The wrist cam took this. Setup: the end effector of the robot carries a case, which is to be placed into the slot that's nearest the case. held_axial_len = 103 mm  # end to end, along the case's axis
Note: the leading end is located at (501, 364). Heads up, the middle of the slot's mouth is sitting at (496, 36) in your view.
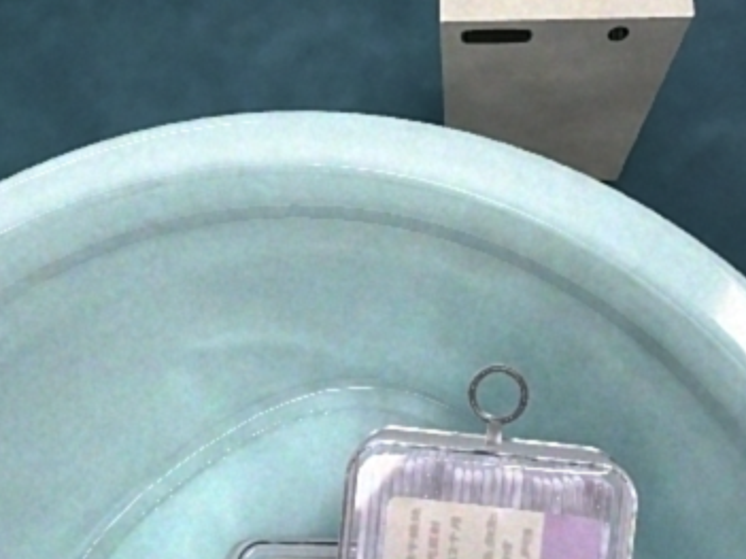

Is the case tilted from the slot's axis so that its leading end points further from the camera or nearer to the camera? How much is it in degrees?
nearer, 14 degrees
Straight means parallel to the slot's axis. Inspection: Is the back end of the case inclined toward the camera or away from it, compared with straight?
The back end is inclined 14° away from the camera.
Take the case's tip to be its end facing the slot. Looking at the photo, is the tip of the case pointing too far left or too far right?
It's pointing too far right.
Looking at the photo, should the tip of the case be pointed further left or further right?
It should be pointed further left.
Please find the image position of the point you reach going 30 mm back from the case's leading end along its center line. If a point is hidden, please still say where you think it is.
(486, 509)
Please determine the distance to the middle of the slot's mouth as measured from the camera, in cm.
16.9 cm
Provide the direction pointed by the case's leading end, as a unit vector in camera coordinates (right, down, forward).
[0.10, -0.99, -0.02]
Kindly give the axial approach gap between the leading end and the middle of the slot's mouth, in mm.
77.2 mm
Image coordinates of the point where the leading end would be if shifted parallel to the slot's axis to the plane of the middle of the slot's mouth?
(496, 38)
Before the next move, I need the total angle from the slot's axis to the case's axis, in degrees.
15 degrees
